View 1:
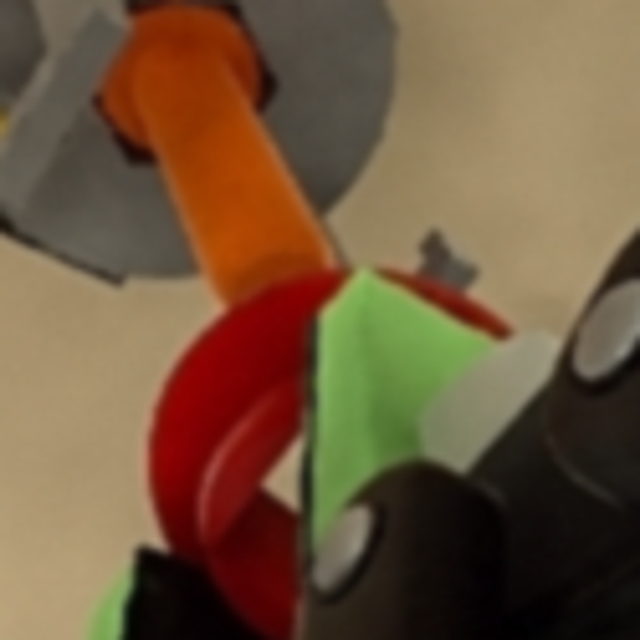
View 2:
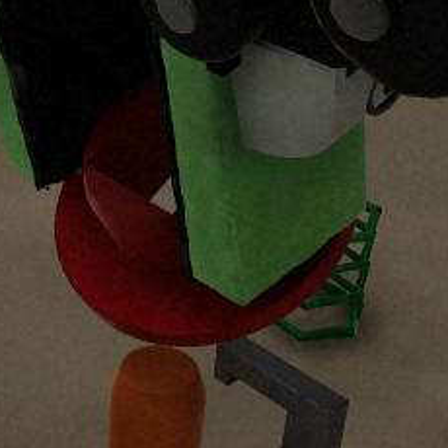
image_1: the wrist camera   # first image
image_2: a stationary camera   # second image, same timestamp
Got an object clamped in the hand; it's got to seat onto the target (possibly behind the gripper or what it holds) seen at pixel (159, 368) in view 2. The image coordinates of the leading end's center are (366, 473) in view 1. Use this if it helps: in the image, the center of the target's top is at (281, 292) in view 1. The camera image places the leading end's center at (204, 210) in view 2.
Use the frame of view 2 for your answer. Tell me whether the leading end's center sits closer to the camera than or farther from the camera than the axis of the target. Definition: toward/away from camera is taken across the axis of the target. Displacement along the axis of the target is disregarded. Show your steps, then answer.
View 2: leading end at (204, 210), target at (159, 368)
View 1: leading end at (366, 473), target at (281, 292)
Let g be the gap along the axis, d the offset away from view 2's camera, and s the offset to the right in view 2
s ≈ 4.4 mm
In view 2 it looks 21.2 mm out along the axis: 0.77 g + 0.64 d - 0.01 s = 21.2
In view 1 it looks -0.1 mm across the axis (right is positive): 0.96 d - 0.26 s = -0.1
Solving: g = 26.7 mm, d = 1.1 mm
So: Farther
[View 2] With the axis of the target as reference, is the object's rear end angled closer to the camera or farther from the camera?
Closer
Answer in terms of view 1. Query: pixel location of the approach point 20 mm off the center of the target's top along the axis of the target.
(331, 398)
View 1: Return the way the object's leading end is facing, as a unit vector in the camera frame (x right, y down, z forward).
[0.15, -0.30, 0.94]
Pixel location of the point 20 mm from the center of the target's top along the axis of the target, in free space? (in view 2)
(167, 253)
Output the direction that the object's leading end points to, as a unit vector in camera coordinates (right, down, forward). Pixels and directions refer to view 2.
[0.42, 0.51, 0.75]
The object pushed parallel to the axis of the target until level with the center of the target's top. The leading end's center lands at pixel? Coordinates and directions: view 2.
(190, 366)
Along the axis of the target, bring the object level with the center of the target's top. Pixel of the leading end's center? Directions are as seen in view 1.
(295, 324)
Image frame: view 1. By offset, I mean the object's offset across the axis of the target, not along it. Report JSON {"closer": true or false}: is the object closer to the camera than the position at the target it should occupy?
{"closer": false}
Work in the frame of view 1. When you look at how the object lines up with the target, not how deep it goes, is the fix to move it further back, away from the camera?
No
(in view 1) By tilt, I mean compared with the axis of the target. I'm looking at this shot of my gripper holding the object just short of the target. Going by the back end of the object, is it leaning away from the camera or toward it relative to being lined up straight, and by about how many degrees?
Toward the camera, 28°
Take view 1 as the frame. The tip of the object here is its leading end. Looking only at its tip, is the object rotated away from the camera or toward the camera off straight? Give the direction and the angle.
Away from the camera, 28°
